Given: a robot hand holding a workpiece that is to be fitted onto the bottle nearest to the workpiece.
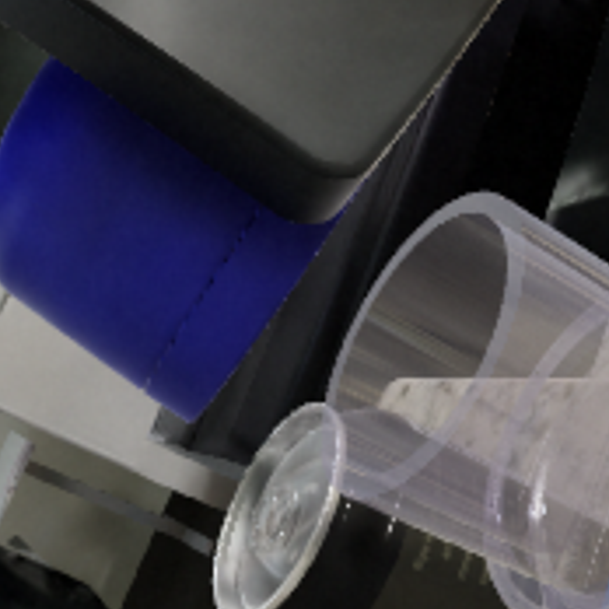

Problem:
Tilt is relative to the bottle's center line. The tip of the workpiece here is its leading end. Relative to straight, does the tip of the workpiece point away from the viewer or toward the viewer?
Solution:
toward

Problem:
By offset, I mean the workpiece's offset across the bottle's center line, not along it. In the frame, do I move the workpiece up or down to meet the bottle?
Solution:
down

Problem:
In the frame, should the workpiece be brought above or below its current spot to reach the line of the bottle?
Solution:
Below

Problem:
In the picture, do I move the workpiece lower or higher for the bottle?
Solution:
Move it lower in the picture.

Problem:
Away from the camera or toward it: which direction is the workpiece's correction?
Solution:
Toward the camera.

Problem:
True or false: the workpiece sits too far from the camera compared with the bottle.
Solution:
True

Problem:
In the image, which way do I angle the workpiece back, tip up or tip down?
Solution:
Tip up
